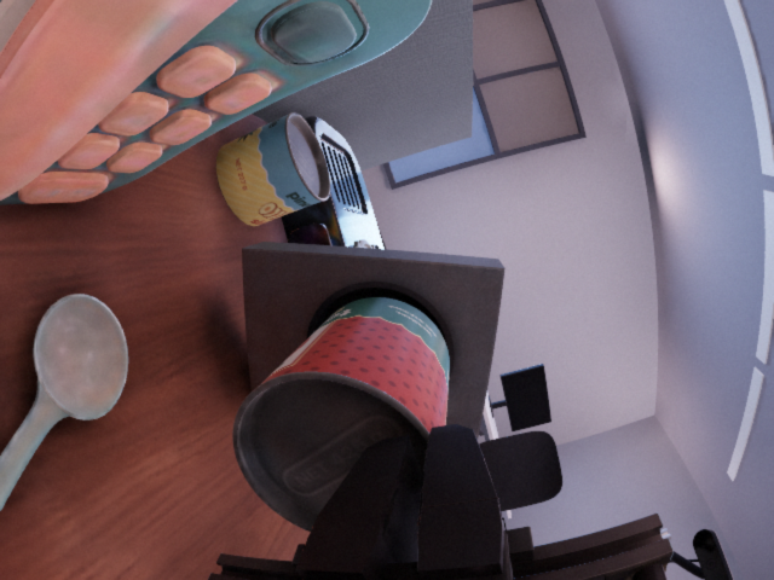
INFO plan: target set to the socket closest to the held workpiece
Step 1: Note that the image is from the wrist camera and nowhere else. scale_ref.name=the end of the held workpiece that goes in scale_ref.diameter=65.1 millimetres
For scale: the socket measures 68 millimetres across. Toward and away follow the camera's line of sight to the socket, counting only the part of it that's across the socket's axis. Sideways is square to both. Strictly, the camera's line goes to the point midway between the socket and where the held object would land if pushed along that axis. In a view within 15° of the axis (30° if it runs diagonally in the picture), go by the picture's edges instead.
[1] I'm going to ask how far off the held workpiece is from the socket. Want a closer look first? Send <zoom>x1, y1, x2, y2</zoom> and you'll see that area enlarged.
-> <zoom>230, 200, 580, 550</zoom>
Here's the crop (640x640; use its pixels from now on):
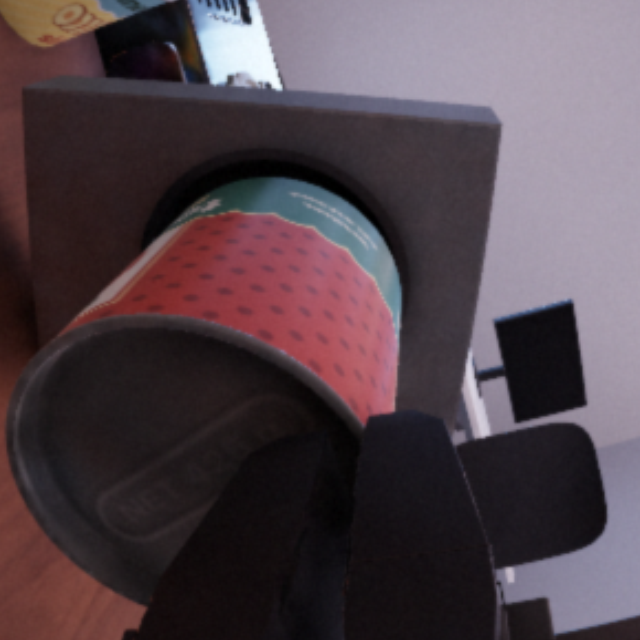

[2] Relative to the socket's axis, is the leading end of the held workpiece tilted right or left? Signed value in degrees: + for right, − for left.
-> 0.9

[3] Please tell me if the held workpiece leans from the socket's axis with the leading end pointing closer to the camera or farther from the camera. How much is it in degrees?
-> farther, 0.6 degrees

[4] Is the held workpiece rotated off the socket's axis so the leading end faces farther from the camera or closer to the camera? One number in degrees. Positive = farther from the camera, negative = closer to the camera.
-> 0.6

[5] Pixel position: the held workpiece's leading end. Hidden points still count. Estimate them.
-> x=276, y=297

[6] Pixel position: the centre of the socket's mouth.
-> x=270, y=283

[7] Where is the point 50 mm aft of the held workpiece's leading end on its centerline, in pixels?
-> x=229, y=398

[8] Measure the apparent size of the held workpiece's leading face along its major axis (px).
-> 247 px

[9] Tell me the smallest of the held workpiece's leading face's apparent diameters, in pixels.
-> 221 px

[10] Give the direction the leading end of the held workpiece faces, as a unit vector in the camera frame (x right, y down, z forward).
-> [0.17, -0.23, 0.96]

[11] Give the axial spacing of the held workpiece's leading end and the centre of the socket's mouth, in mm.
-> 5 mm

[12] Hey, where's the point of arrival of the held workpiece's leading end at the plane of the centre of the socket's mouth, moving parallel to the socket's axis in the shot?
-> x=279, y=289
